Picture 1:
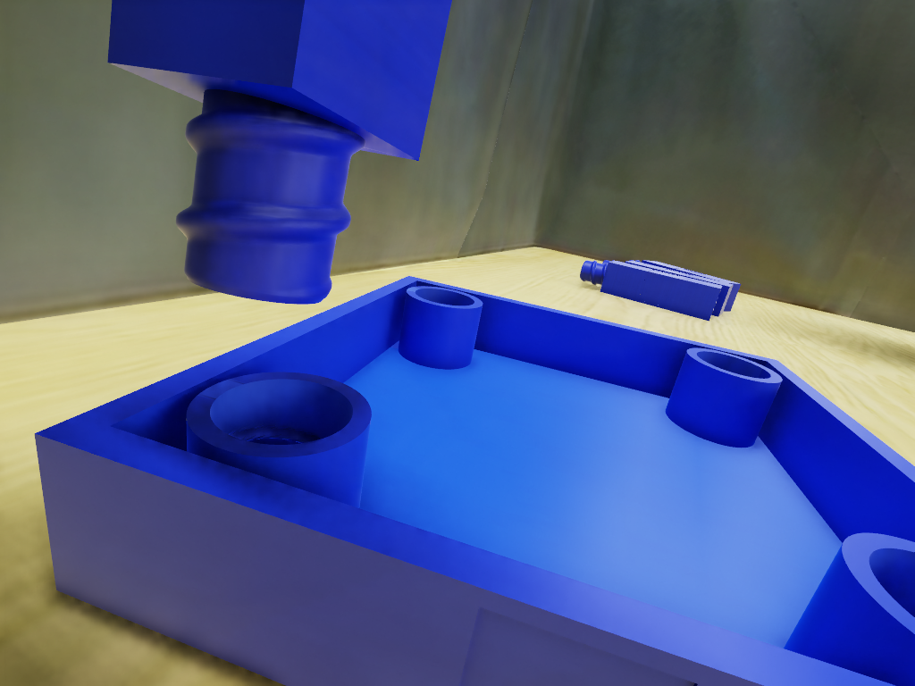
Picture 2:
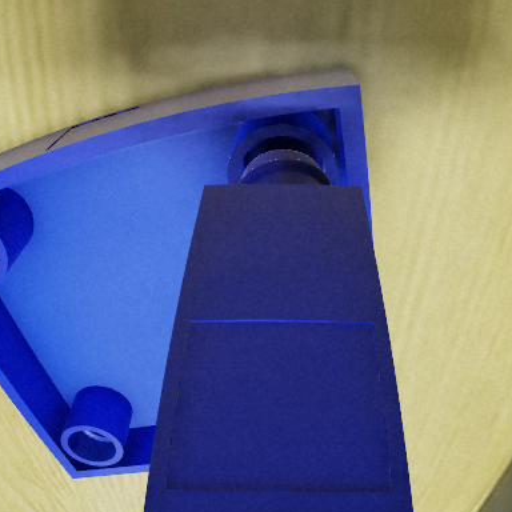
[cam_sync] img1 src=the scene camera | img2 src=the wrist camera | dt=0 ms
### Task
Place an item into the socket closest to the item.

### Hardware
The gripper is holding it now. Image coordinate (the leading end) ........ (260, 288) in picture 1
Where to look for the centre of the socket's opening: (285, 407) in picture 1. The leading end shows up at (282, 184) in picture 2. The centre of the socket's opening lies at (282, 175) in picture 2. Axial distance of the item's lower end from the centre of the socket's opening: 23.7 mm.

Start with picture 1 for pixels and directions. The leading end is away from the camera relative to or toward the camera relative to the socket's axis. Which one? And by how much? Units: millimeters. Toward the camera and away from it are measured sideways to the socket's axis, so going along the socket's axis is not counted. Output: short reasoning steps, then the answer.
Picture 1: leading end at (260, 288), socket at (285, 407)
Picture 2: leading end at (282, 184), socket at (282, 175)
Let g be the gap along the axis, d the offset away from picture 1's camera, and s the offset to the right in picture 1
s ≈ -4.9 mm
In picture 1 it looks 18.3 mm out along the axis: 0.88 g + 0.48 d + 0.01 s = 18.3
In picture 2 it looks 0.1 mm across the axis (right is positive): 0.69 d - 0.73 s = 0.1
Solving: g = 23.6 mm, d = -5.0 mm
Answer: Toward, 5.0 mm
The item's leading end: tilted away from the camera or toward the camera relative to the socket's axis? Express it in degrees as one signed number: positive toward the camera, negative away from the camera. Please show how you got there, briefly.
If it were straight, the item would be seen about 75° from end-on
It's seen about 80° from end-on
Its rear end leans 80 - 75 = 5° away from the camera, so its leading end points toward the camera
Answer: 5
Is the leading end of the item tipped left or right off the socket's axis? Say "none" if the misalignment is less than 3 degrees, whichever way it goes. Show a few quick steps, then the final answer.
Leading end at (260, 288)
30 mm back along its center line: (290, 81)
If it were straight, that would be at (268, 70)
The difference has a component of 23.1 px right
At about 8.01 px/mm, that's 23.1 / 8.01 = 2.9 mm
Its rear end leans asin(2.9 / 30) = 6° that way, so its leading end points left
Answer: Left
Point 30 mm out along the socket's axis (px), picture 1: (295, 245)
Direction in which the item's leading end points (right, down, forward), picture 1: [-0.23, 0.95, 0.20]
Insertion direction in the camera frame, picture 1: [-0.17, 0.93, 0.32]
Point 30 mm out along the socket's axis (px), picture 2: (281, 220)
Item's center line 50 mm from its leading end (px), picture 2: (280, 332)
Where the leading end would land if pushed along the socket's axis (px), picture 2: (282, 152)
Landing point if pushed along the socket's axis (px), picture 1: (255, 422)
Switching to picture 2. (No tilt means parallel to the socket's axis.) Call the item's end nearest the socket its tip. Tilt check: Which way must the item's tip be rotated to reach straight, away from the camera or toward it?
The tip must be rotated 8° away from the camera.
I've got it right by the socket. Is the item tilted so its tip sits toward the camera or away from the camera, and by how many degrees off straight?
Tip toward the camera, 8°
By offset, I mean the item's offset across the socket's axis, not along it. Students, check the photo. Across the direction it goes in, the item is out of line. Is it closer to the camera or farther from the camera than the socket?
Closer
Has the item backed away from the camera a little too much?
No
